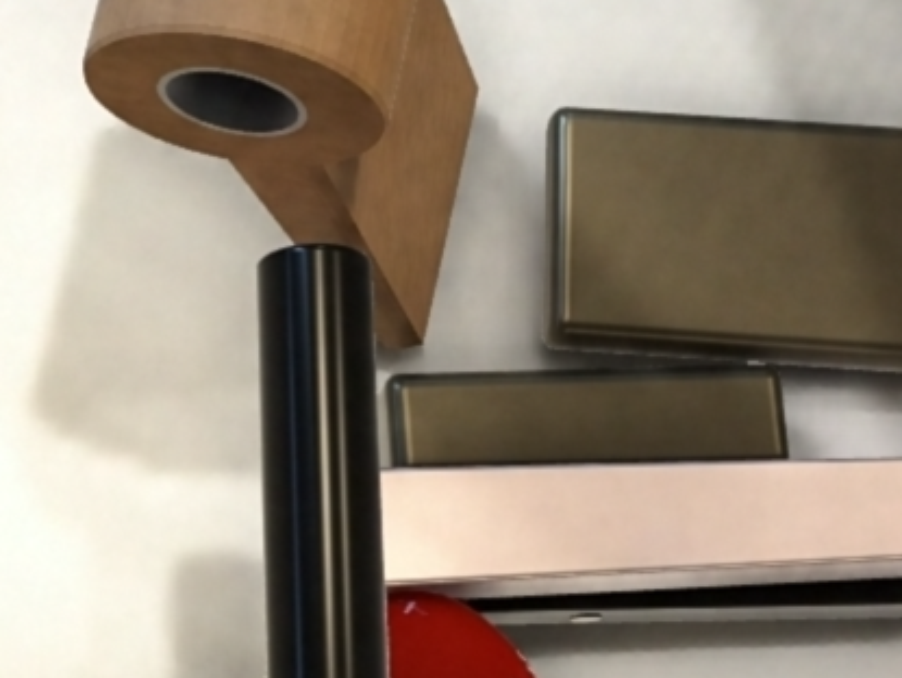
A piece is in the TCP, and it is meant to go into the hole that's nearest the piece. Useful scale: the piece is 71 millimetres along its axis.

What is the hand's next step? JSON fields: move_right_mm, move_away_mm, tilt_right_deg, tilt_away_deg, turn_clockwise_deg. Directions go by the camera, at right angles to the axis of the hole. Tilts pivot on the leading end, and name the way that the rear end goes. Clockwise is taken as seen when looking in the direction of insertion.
{"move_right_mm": -8.7, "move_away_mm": -1.6, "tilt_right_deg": -14, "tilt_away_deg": 0, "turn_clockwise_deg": 0}
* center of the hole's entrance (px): [231, 102]
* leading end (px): [313, 261]
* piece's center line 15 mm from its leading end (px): [319, 452]
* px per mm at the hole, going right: 13.2

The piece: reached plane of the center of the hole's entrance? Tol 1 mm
no
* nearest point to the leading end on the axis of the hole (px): [201, 230]
